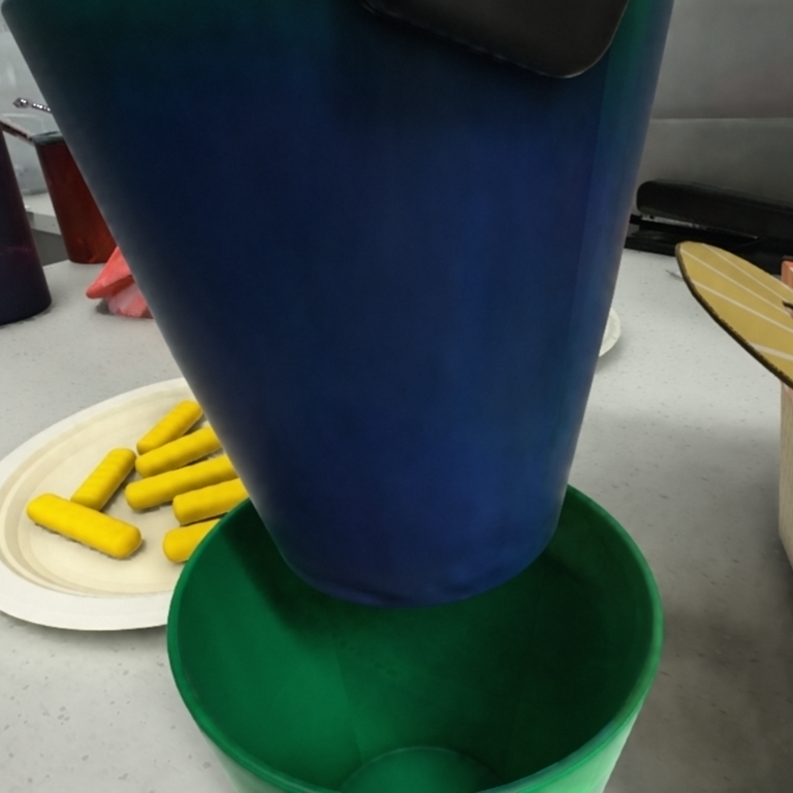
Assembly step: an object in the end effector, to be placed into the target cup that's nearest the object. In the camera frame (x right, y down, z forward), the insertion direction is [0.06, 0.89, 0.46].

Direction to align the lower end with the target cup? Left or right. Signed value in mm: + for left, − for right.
1.6
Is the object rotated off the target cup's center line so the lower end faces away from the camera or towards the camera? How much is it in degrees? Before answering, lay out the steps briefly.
If it were straight, the object would be seen about 53° from end-on
It's seen about 53° from end-on
Its upper end leans 53 - 53 = 0°
Final answer: 0°
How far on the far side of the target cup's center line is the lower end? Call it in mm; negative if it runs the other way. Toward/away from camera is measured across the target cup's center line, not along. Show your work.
Lower end at (414, 503), target cup at (408, 570)
Gap along the axis ≈ 3.6 mm
Pushed straight in, it lands at (415, 519)
Its miss has a component of 50.8 px away from the camera
Scale that way ≈ 3.75 px/mm
Offset = 50.8 / 3.75 = 13.5 mm
Final answer: 13.5
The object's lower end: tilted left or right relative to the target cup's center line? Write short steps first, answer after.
Lower end at (414, 503)
50 mm back along its center line: (378, 232)
If it were straight, that would be at (401, 229)
The difference has a component of 23.0 px left
At about 6.79 px/mm, that's 23.0 / 6.79 = 3.4 mm
Its upper end leans asin(3.4 / 50) = 4° that way, so its lower end points right
Final answer: Right
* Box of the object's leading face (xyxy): [275, 429, 561, 611]
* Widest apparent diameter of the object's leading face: 287 px
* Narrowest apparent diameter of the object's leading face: 180 px
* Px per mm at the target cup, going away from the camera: 4.2
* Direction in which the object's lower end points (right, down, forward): [0.13, 0.87, 0.47]
